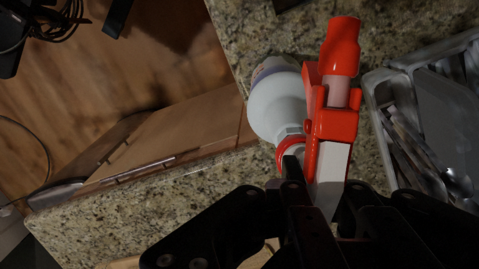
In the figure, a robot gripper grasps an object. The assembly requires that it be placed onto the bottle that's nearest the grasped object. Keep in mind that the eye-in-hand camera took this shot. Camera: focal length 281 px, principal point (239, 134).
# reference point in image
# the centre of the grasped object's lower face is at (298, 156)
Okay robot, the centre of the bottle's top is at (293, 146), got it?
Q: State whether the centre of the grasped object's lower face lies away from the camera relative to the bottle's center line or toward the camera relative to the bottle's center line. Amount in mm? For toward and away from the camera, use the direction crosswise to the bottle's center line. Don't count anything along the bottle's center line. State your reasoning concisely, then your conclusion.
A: Leading end at (298, 156), bottle at (293, 146)
Gap along the axis ≈ 29.6 mm
Pushed straight on, it lands at (293, 138)
Its miss has a component of 8.3 px toward the camera
Scale that way ≈ 1.08 px/mm
Offset = 8.3 / 1.08 = 7.7 mm
=> Toward, 7.7 mm
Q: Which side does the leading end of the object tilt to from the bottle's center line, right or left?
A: Left
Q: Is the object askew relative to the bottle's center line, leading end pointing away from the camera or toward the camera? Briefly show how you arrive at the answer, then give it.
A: Leading end at (298, 156)
50 mm back along its center line: (311, 179)
If it were straight, that would be at (309, 199)
The difference has a component of 17.7 px toward the camera
At about 1.48 px/mm, that's 17.7 / 1.48 = 12.0 mm
Its rear end leans asin(12.0 / 50) = 14° that way, so its leading end points away from the camera
=> Away
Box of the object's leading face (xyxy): [275, 133, 321, 177]
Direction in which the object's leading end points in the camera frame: [0.06, -0.18, 0.98]
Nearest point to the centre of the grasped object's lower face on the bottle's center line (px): (298, 165)
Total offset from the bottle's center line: 7.8 mm
